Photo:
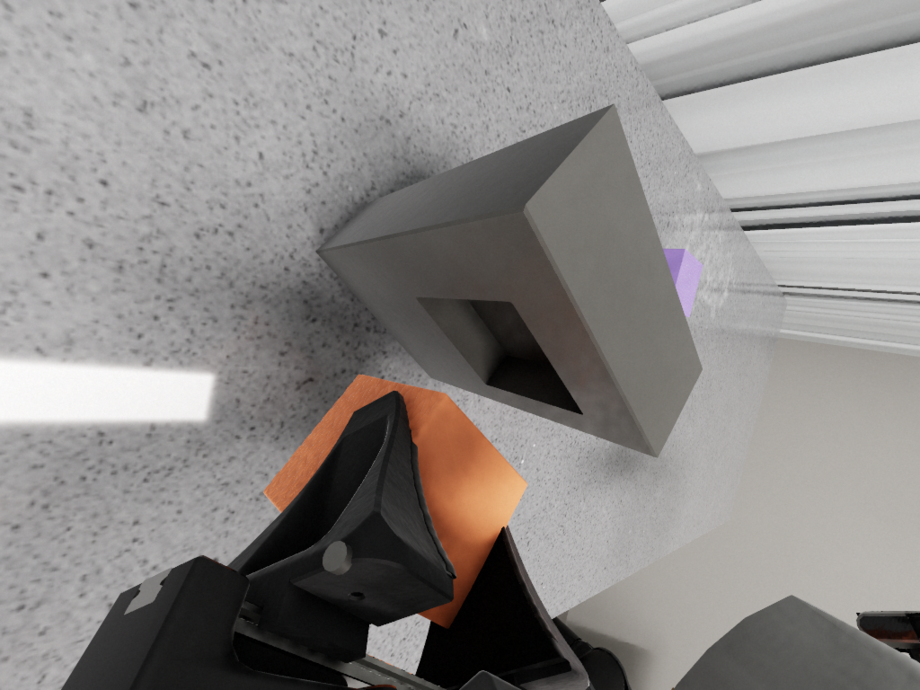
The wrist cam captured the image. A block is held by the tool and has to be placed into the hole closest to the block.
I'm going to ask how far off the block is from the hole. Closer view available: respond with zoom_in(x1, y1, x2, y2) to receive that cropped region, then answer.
zoom_in(280, 170, 670, 560)
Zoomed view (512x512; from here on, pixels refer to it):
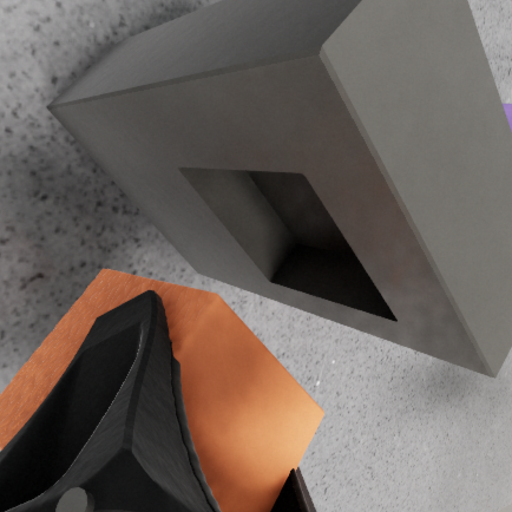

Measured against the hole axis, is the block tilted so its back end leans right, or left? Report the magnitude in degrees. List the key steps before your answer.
Leading end at (211, 336)
10 mm back along its center line: (193, 362)
If it were straight, that would be at (191, 361)
The difference has a component of 2.2 px right
At about 3.17 px/mm, that's 2.2 / 3.17 = 0.7 mm
Its back end leans asin(0.7 / 10) = 4° that way, so its leading end points left
Answer: 4 deg right

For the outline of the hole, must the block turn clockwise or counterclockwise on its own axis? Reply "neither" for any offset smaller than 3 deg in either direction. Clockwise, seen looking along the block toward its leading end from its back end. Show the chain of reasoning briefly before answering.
Across its leading end, its midline runs from (151, 277) to (259, 385)
Matched to the hole, that would run from (151, 276) to (260, 385)
So it's rolled about 1° clockwise
Answer: neither

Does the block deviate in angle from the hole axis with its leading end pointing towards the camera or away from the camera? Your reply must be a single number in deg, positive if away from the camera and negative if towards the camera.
5

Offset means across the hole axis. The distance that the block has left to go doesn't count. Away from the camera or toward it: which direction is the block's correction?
Toward the camera.
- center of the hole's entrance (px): (282, 240)
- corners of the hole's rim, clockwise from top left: (176, 166), (303, 173), (399, 322), (269, 281)
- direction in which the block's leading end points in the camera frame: [0.52, -0.74, 0.42]
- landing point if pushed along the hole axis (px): (277, 249)
